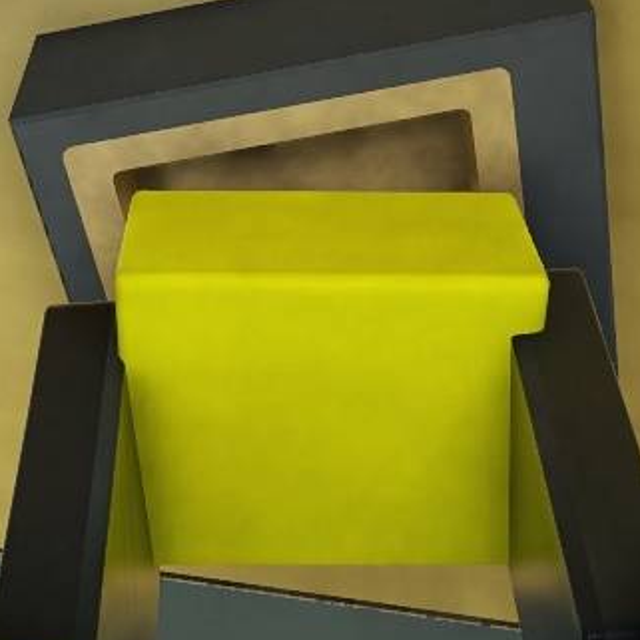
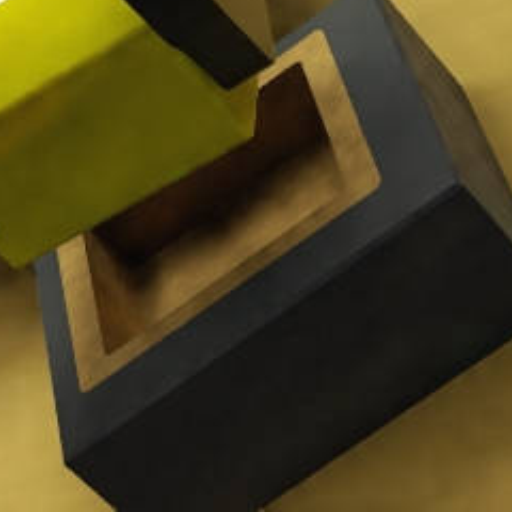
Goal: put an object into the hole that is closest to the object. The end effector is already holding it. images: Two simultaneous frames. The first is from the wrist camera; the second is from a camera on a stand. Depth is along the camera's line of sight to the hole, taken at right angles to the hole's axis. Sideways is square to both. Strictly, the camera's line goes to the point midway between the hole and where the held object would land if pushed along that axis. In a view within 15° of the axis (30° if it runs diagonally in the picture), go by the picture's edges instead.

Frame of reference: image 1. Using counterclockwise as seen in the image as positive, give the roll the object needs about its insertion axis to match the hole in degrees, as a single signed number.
12
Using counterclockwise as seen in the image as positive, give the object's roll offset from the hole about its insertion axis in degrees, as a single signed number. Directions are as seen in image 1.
-12
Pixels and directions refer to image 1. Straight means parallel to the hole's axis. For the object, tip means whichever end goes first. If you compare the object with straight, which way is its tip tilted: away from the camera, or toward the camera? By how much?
Away from the camera, 6 degrees
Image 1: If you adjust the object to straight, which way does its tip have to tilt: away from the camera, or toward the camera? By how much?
Toward the camera, 6 degrees
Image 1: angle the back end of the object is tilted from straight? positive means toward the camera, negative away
+6°
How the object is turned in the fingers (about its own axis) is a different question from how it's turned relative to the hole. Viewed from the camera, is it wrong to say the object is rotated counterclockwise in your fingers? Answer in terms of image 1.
Yes
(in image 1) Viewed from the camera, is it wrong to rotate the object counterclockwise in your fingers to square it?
No
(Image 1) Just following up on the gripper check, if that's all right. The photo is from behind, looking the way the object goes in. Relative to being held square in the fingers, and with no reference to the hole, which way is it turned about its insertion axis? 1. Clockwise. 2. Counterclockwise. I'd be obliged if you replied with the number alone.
1
